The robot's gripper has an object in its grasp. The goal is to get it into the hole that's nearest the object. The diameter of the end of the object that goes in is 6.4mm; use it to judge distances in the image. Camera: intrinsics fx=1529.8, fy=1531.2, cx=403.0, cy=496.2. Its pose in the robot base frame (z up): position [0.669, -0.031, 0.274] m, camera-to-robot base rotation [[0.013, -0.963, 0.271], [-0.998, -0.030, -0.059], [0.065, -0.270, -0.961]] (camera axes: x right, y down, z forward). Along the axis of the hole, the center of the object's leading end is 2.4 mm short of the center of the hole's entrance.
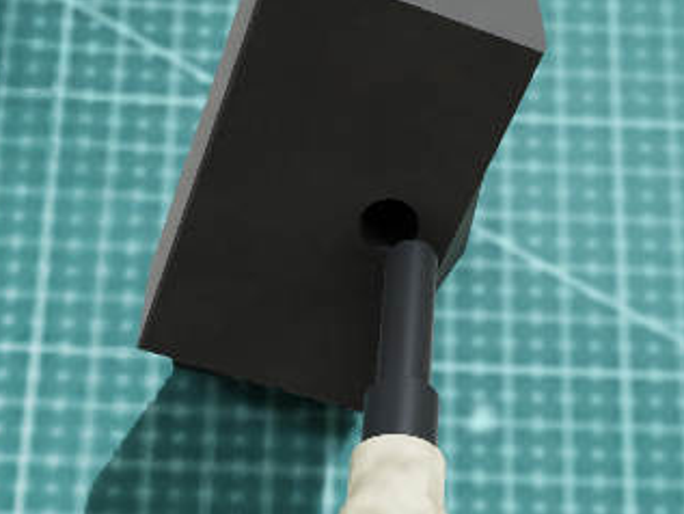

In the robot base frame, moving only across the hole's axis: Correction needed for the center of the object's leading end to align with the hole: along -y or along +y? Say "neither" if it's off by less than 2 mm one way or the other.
+y
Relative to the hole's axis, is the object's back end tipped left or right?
left
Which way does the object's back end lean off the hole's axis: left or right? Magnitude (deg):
left, 5°
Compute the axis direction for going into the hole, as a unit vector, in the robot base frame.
[0.86, 0.00, -0.52]
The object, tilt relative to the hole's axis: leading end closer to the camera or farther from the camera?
closer
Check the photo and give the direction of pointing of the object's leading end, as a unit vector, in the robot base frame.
[0.95, -0.06, -0.31]
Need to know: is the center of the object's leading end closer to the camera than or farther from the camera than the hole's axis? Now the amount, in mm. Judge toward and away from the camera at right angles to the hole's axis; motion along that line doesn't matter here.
farther, 2.7 mm
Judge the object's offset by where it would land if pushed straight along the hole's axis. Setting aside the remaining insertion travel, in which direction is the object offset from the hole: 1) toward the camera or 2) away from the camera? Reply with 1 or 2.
2
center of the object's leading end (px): (412, 253)
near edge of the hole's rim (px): (387, 199)
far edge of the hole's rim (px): (390, 250)
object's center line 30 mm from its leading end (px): (398, 448)
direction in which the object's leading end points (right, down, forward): [0.05, -0.83, 0.56]
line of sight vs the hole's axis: 33°
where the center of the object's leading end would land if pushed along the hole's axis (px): (411, 242)
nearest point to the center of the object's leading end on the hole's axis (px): (389, 236)
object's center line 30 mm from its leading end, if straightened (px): (419, 408)
